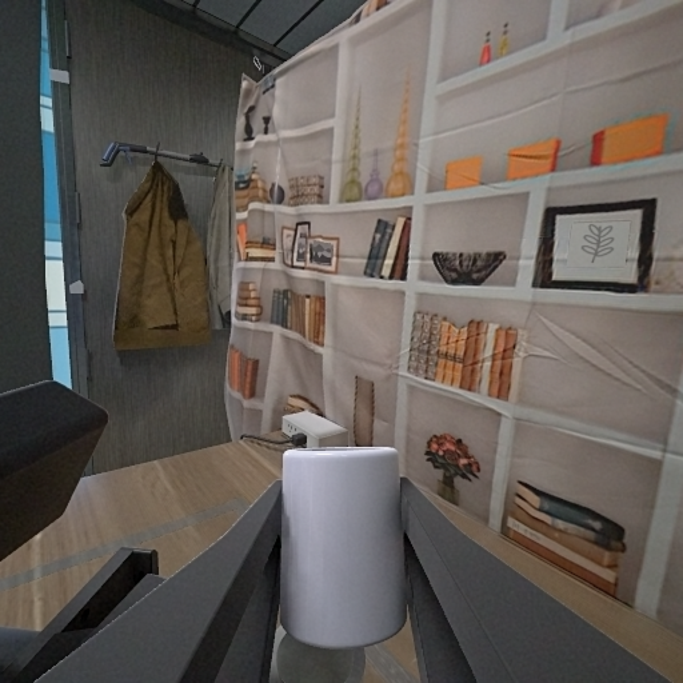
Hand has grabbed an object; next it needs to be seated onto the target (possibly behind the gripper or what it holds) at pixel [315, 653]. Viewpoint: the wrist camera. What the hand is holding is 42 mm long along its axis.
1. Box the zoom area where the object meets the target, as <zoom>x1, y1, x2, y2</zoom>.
<zoom>150, 273, 560, 683</zoom>
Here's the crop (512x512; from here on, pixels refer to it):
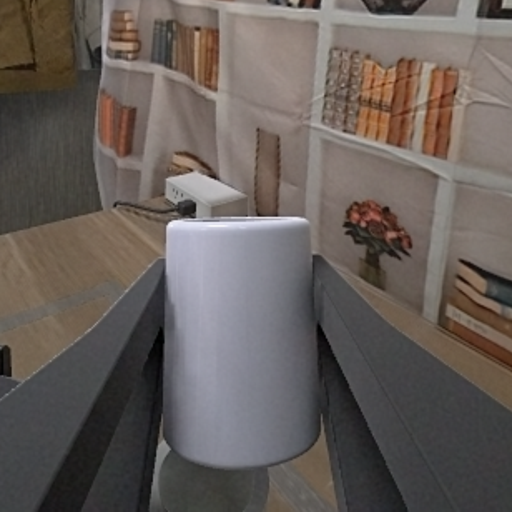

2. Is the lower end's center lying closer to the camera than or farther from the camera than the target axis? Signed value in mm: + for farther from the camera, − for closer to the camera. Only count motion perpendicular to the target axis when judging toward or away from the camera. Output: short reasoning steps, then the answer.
Lower end at (241, 428), target at (206, 475)
Gap along the axis ≈ 8.5 mm
Pushed straight on, it lands at (240, 463)
Its miss has a component of 13.9 px farther from the camera
Scale that way ≈ 4.64 px/mm
Offset = 13.9 / 4.64 = 3.0 mm
Answer: 3.0

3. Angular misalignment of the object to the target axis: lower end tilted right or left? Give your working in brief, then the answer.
Lower end at (241, 428)
30 mm back along its center line: (239, 275)
If it were straight, that would be at (248, 297)
The difference has a component of 8.4 px left
At about 4.66 px/mm, that's 8.4 / 4.66 = 1.8 mm
Its back end leans asin(1.8 / 30) = 3° that way, so its lower end points right
Answer: right

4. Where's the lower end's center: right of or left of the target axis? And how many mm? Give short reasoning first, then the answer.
Lower end at (241, 428), target at (206, 475)
Gap along the axis ≈ 8.5 mm
Pushed straight on, it lands at (240, 463)
Its miss has a component of 32.7 px right
Scale that way ≈ 4.74 px/mm
Offset = 32.7 / 4.74 = 6.9 mm
Answer: right, 6.9 mm

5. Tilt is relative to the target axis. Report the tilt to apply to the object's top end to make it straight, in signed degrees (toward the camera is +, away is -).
+23°
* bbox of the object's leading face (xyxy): [162, 396, 321, 472]
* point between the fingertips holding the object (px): (239, 276)
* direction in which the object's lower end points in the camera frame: [0.02, 0.97, -0.25]
